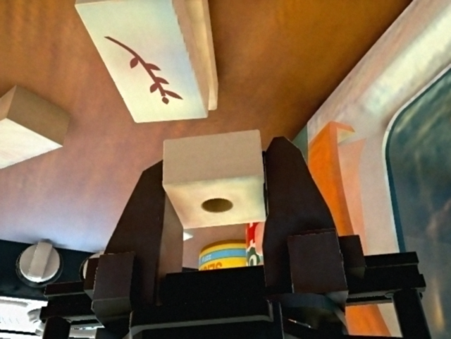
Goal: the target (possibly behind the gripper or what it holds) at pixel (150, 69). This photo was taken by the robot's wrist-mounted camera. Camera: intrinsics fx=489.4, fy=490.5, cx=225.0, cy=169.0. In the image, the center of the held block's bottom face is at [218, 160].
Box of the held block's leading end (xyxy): [163, 128, 265, 187]
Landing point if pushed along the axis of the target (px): [221, 76]
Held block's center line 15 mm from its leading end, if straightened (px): [216, 202]
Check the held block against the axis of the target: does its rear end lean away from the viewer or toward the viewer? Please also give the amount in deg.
Toward, 1°
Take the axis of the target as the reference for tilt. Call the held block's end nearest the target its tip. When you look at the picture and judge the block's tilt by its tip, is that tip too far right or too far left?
The tip is too far left.
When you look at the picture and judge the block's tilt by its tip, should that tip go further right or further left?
The tip should go further right.
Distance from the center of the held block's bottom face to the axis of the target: 26 mm
